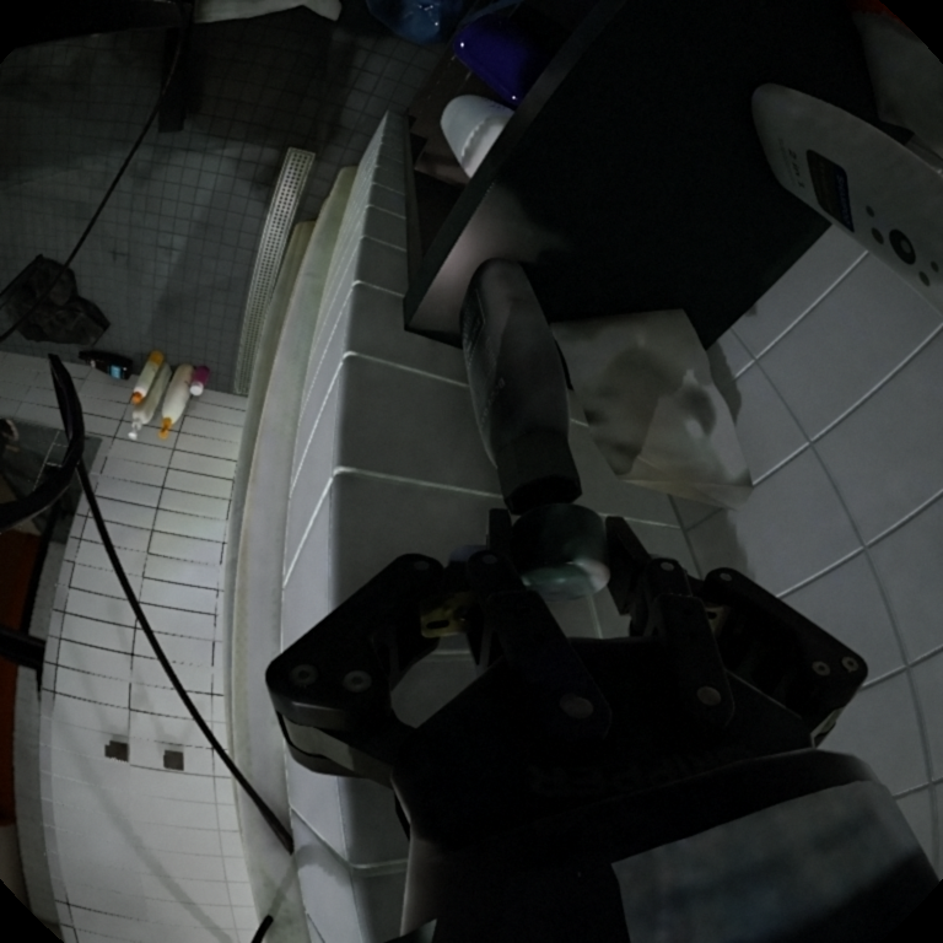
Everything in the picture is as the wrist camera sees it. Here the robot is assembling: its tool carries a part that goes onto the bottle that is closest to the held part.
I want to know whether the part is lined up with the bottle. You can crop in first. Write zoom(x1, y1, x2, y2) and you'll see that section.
zoom(460, 430, 630, 600)
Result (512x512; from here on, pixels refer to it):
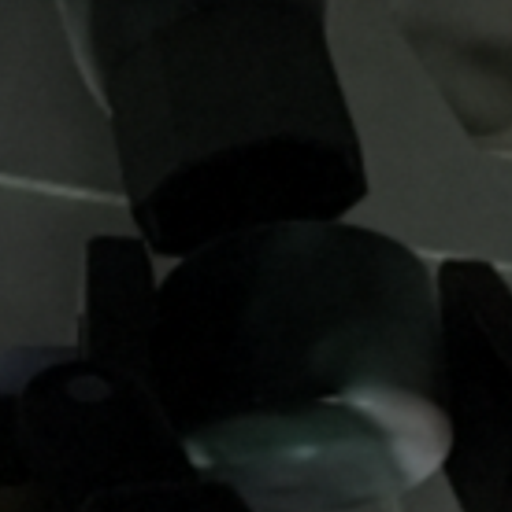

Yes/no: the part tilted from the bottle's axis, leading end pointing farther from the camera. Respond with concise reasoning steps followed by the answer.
If it were straight, the part would be seen about 66° from end-on
It's seen about 59° from end-on
Its tail end leans 66 - 59 = 7° closer to the camera, so its leading end points farther from the camera
Answer: yes

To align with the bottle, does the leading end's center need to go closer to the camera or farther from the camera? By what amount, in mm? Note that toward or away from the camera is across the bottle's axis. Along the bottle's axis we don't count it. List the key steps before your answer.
Leading end at [293, 295], bottle at [255, 203]
Gap along the axis ≈ 11.2 mm
Pushed straight on, it lands at [273, 219]
Its miss has a component of 19.8 px farther from the camera
Scale that way ≈ 3.66 px/mm
Offset = 19.8 / 3.66 = 5.4 mm
Answer: closer, 5.4 mm

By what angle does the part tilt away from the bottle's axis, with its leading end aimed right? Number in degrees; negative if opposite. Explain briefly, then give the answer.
Leading end at [293, 295]
20 mm back along its center line: [302, 440]
If it were straight, that would be at [331, 442]
The difference has a component of 27.6 px left
At about 8.49 px/mm, that's 27.6 / 8.49 = 3.3 mm
Its tail end leans asin(3.3 / 20) = 9° that way, so its leading end points right
Answer: 9
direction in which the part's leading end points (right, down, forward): [0.05, -0.78, 0.62]
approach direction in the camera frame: [-0.14, -0.82, 0.56]
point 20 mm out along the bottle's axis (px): [292, 346]
